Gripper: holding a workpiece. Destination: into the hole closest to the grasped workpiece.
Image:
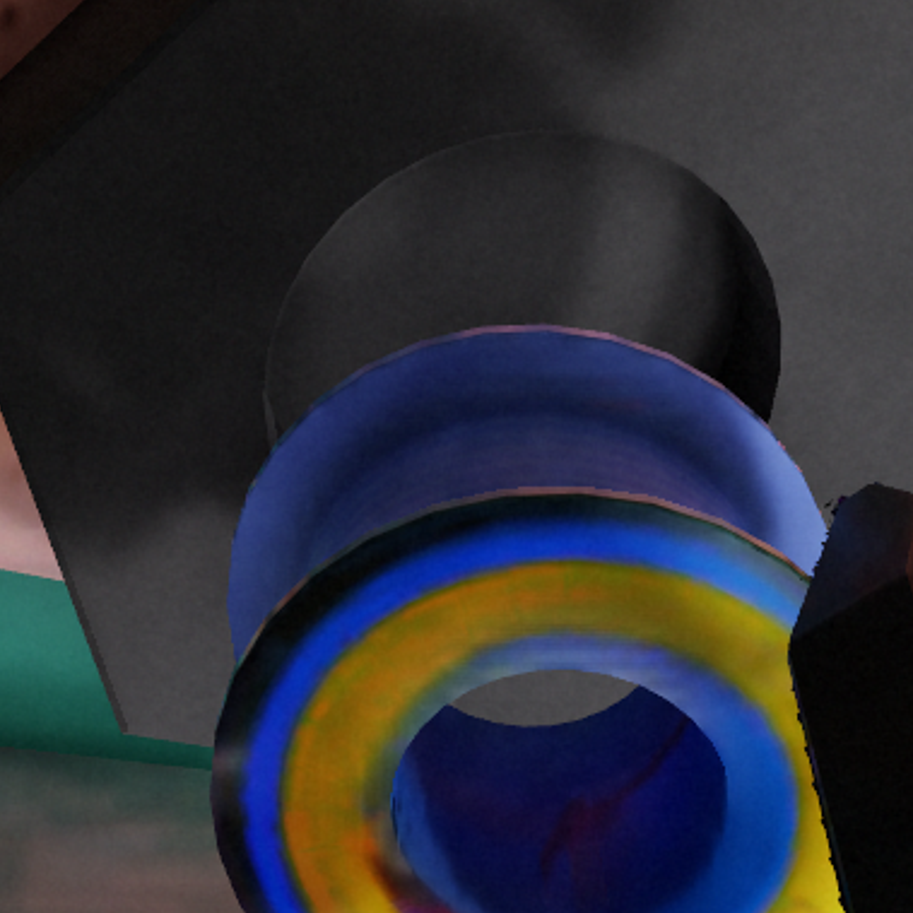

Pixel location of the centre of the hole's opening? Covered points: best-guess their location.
[529, 384]
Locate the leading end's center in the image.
[531, 604]
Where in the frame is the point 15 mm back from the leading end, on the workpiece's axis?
[520, 732]
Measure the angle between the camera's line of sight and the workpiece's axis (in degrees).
33
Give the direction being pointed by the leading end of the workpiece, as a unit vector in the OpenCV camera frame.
[0.01, -0.46, 0.89]
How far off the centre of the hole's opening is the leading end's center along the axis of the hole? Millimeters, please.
28.0 mm
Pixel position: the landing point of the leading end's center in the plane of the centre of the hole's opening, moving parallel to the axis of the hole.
[469, 420]
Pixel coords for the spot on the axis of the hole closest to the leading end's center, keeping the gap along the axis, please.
[602, 561]
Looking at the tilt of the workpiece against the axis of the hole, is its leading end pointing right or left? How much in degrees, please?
12° right
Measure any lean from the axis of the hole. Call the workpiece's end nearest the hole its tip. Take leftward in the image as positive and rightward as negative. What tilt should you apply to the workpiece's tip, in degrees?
12°
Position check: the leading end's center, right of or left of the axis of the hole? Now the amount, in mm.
5.7 mm left
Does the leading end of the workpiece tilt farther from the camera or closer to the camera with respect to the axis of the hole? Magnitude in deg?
5° farther
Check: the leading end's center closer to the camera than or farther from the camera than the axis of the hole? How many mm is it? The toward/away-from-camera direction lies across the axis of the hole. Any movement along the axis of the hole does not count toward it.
1.3 mm farther
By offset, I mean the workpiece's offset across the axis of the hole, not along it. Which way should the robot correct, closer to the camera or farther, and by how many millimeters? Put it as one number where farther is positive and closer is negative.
-1.3 mm
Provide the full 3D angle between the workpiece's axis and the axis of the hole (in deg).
13
